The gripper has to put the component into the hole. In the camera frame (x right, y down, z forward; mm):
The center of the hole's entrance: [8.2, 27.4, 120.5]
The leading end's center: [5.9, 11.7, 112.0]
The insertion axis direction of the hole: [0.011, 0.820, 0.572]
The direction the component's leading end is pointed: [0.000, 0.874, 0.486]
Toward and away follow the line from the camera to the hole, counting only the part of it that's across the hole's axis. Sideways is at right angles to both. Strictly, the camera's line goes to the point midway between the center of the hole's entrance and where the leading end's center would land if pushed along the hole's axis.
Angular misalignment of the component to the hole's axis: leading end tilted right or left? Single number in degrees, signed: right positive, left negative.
0

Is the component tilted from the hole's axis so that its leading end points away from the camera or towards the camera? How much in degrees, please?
towards, 6 deg

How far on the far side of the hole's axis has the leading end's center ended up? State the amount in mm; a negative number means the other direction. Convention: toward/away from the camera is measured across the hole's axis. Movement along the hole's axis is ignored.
2

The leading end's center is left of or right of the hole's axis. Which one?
left
